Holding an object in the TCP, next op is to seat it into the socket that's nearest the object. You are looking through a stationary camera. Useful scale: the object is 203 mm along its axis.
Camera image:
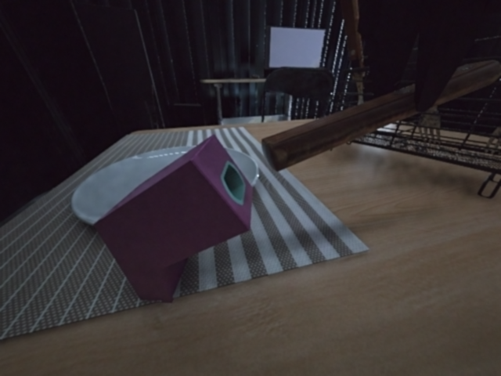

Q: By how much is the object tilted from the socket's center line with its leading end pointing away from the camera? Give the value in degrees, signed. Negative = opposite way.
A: -17
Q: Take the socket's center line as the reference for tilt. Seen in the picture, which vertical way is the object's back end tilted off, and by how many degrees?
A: Down, 9°
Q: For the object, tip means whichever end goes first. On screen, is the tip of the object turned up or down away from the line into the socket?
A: up
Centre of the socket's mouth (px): (234, 181)
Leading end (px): (264, 156)
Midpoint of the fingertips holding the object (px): (401, 112)
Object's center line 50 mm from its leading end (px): (373, 115)
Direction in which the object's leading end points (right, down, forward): [-0.94, 0.35, -0.01]
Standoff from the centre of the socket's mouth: 18 mm
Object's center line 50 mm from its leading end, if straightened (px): (391, 83)
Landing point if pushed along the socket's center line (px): (231, 175)
